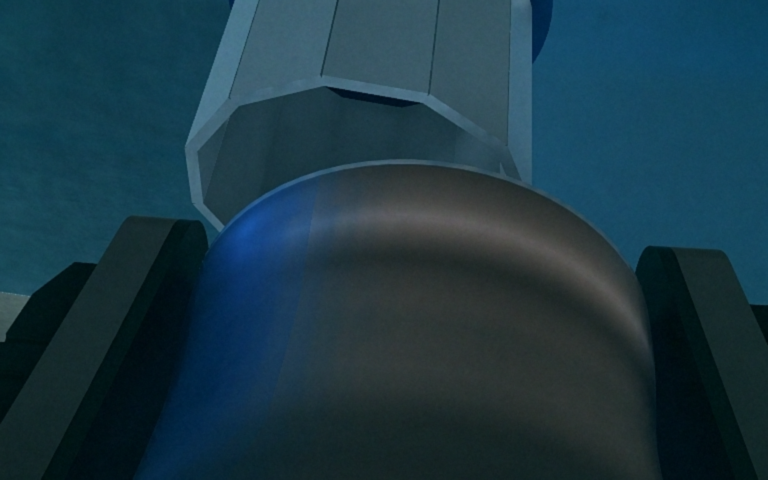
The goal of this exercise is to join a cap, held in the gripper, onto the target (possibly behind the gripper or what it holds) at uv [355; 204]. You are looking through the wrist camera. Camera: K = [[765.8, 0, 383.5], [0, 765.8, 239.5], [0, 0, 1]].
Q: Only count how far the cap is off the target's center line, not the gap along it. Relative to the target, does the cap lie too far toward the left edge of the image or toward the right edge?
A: It lies too far toward the right edge.
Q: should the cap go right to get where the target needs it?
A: no
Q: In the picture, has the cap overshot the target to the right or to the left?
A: It has overshot to the right.
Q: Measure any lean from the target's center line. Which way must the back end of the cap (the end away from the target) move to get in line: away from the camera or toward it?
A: Away from the camera
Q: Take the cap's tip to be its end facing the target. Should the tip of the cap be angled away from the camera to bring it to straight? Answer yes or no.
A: no
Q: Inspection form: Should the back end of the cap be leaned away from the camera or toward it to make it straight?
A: The back end should be leaned 15° away from the camera.
